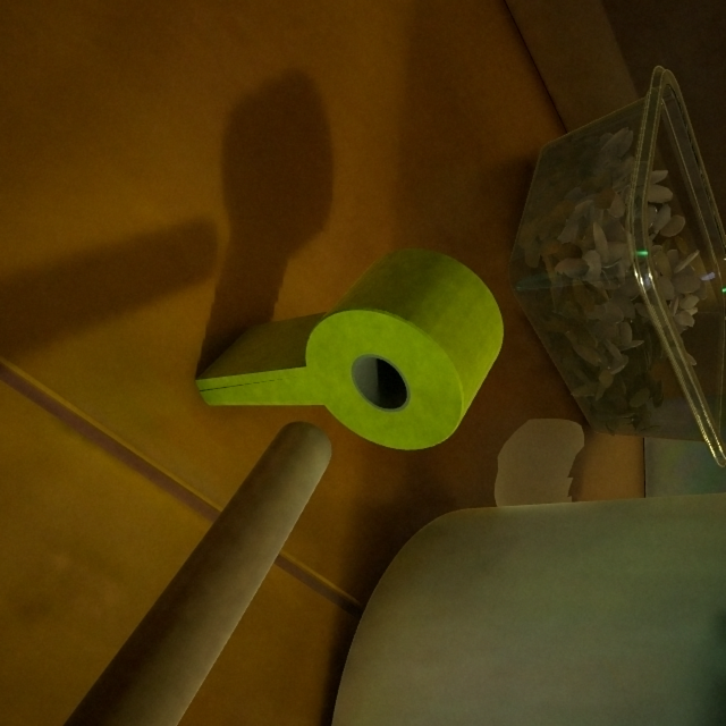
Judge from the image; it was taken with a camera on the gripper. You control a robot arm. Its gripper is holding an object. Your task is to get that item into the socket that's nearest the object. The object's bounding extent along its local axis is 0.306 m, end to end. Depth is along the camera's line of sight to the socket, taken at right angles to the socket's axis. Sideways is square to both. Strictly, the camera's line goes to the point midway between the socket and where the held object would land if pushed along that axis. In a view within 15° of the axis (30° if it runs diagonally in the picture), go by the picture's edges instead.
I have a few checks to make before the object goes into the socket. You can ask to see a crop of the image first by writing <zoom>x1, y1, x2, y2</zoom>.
<zoom>170, 290, 470, 590</zoom>
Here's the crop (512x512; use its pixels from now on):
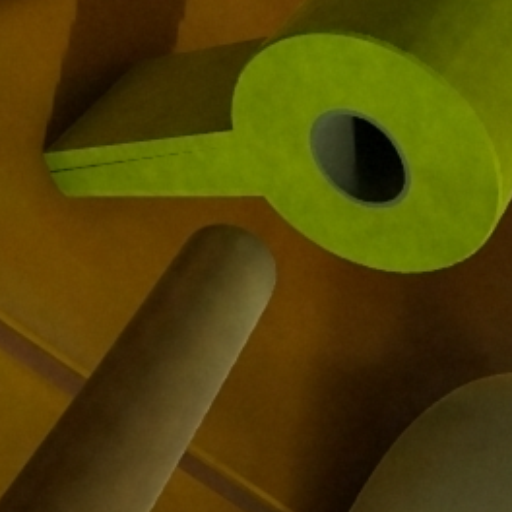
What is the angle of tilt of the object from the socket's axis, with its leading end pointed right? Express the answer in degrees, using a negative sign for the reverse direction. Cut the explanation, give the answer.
-4
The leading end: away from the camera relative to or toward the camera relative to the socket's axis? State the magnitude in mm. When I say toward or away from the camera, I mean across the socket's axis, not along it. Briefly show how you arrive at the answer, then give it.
Leading end at (237, 254), socket at (359, 159)
Gap along the axis ≈ 18.5 mm
Pushed straight in, it lands at (307, 163)
Its miss has a component of 34.2 px away from the camera
Scale that way ≈ 5.38 px/mm
Offset = 34.2 / 5.38 = 6.4 mm
=> Away, 6.4 mm
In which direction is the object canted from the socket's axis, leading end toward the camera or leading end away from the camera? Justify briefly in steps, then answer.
If it were straight, the object would be seen about 53° from end-on
It's seen about 42° from end-on
Its rear end leans 53 - 42 = 11° toward the camera, so its leading end points away from the camera
=> Away
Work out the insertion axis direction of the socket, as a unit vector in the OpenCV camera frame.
[0.44, -0.56, 0.70]
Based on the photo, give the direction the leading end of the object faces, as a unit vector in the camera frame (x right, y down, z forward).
[0.30, -0.49, 0.82]
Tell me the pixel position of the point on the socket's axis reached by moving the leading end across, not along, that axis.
(291, 253)
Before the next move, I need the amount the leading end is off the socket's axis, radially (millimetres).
8.1 mm
